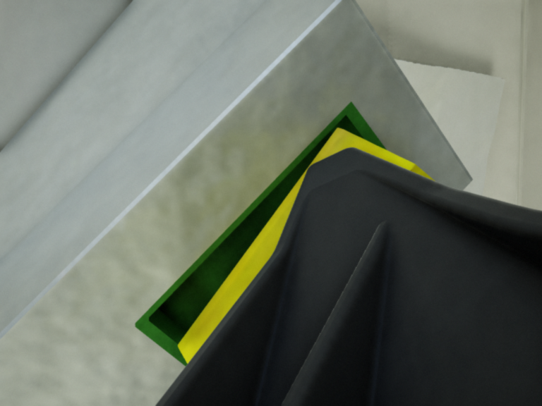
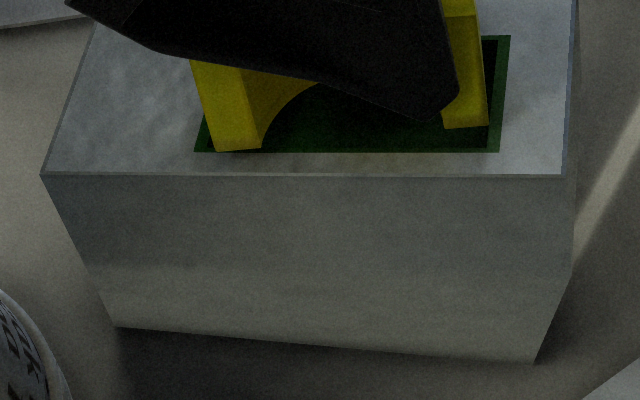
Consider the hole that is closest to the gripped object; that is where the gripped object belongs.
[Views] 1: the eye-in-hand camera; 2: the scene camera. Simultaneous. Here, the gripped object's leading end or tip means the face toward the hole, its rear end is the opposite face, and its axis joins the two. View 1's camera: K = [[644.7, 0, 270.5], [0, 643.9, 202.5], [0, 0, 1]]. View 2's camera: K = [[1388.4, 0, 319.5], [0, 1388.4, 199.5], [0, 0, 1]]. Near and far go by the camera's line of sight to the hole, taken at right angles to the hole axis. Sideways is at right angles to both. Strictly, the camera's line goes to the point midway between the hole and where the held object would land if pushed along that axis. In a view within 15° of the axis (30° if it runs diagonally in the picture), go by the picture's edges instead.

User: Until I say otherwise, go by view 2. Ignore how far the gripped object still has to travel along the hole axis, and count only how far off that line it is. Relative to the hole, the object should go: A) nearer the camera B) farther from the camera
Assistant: B
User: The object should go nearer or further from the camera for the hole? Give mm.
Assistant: Further, 2.0 mm.
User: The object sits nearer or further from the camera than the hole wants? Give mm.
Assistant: Nearer, 2.0 mm.
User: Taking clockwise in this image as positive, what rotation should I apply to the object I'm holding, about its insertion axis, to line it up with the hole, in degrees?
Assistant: +8.5°
